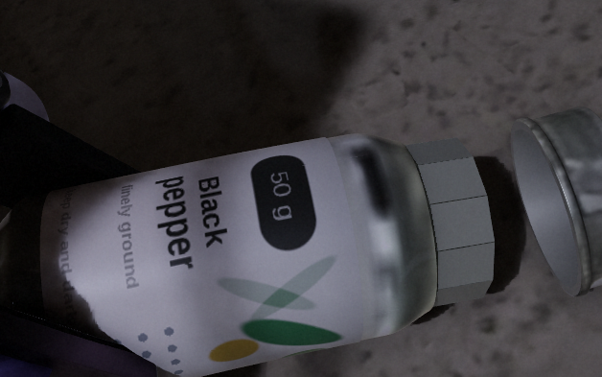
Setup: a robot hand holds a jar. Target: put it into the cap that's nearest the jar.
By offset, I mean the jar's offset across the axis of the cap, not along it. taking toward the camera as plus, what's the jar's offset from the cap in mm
+4.1 mm
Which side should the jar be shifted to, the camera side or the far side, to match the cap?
The far side, 4.1 mm.
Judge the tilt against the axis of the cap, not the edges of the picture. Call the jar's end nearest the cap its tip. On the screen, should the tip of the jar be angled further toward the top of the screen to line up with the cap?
Yes
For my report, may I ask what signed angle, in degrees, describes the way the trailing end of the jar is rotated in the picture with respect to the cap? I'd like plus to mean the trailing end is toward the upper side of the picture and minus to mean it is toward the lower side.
+6°
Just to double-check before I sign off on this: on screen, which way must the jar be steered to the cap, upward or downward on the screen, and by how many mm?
Downward, 3.0 mm
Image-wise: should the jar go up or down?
Down
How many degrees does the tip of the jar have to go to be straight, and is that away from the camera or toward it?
10°, toward the camera
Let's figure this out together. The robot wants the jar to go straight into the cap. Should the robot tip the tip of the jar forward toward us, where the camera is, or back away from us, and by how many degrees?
Forward toward us, 10 degrees.
